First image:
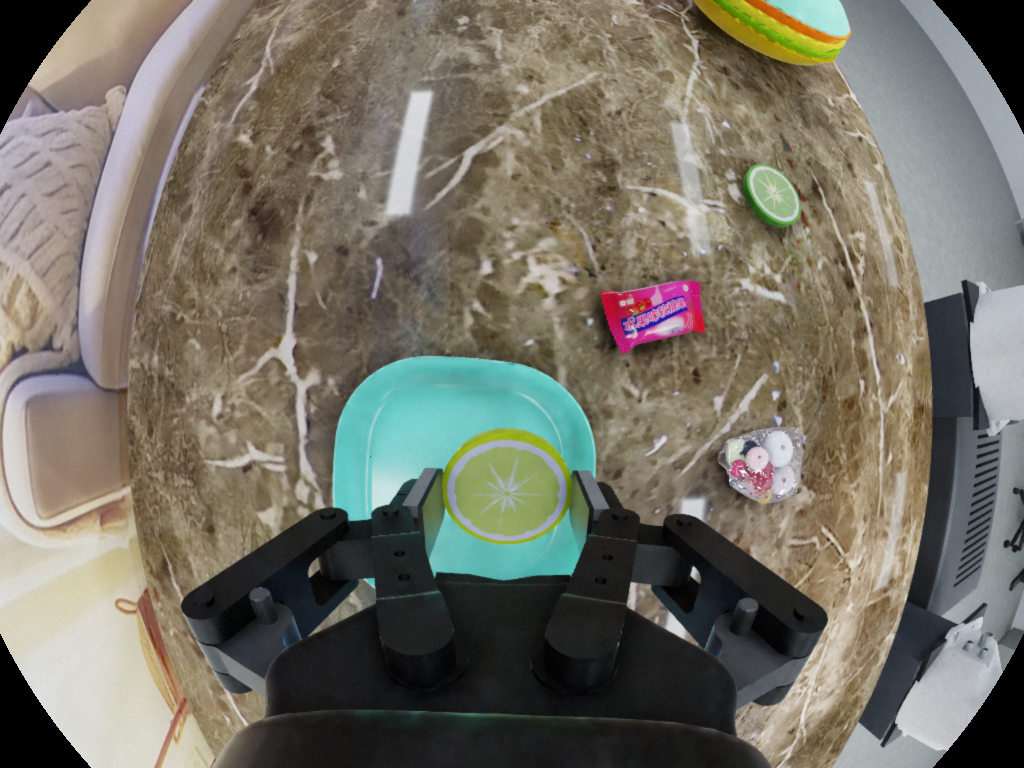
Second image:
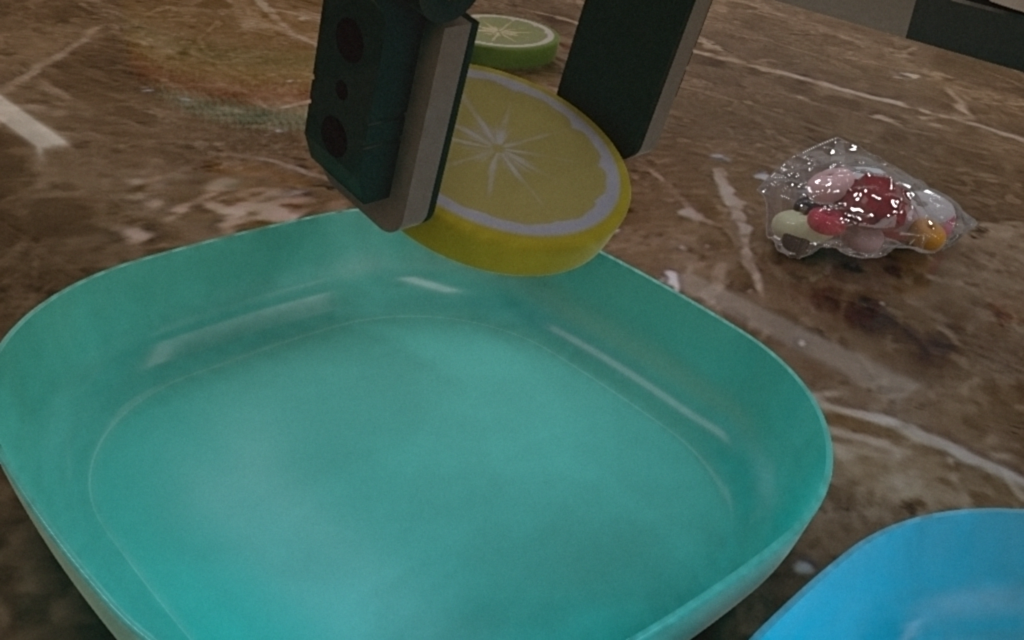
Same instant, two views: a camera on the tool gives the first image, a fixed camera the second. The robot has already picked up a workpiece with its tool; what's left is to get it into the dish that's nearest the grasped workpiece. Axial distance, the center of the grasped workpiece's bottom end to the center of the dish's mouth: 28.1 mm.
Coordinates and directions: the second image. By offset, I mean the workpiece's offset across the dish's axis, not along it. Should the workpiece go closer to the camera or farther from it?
Closer
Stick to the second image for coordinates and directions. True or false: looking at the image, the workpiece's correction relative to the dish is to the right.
False
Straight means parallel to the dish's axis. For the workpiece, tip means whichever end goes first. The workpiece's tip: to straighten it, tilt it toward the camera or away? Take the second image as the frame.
Toward, by 13.9°.
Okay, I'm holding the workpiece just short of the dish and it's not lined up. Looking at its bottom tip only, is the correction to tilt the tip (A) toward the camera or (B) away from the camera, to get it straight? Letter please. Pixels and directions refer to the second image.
A
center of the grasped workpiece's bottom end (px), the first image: [507, 483]
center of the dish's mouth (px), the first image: [457, 494]
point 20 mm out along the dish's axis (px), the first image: [451, 504]
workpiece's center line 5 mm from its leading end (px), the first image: [507, 489]
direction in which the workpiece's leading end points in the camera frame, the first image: [0.01, -0.27, 0.96]
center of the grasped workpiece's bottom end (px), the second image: [484, 182]
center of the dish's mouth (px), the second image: [418, 380]
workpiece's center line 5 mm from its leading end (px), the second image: [493, 161]
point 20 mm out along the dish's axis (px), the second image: [424, 281]
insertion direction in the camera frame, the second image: [-0.10, 0.86, 0.50]
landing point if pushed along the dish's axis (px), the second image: [473, 313]
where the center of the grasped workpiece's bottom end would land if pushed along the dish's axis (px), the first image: [507, 472]
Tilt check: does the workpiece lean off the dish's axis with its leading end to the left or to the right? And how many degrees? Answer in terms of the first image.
right, 0.5°
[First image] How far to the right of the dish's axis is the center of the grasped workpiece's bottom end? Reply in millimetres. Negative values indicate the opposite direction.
24.4
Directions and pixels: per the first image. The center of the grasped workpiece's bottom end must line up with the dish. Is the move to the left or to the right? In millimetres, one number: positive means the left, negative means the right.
24.4
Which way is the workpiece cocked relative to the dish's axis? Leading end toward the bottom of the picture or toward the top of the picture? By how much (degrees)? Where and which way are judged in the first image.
up, 18.9°
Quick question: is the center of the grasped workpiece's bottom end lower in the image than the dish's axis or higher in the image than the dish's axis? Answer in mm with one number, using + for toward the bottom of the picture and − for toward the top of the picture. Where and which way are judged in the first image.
-11.2
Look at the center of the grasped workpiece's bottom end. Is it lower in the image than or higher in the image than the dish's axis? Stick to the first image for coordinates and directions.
higher
